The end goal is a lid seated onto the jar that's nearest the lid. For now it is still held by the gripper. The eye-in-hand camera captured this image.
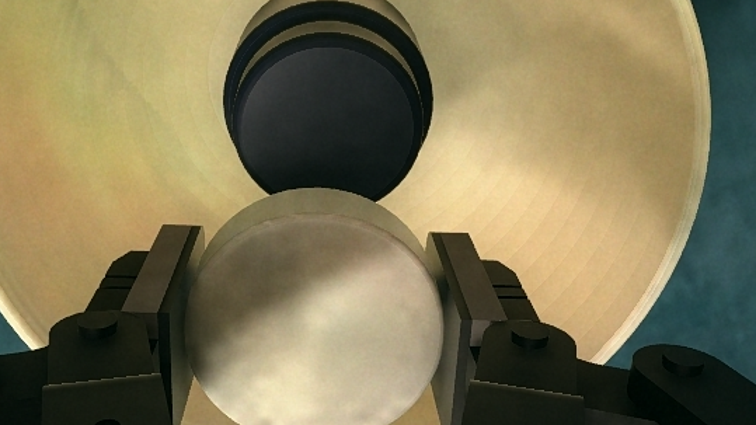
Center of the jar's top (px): (328, 131)
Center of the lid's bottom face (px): (315, 301)
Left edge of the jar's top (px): (231, 129)
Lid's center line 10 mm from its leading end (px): (315, 329)
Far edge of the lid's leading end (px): (313, 405)
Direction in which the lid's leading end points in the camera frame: [-0.03, -0.37, 0.93]
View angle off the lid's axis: 26°
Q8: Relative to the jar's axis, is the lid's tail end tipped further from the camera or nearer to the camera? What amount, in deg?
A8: Nearer, 6°
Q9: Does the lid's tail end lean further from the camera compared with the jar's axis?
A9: No
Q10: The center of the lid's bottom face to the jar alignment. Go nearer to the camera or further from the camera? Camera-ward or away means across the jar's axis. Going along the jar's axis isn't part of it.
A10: Nearer
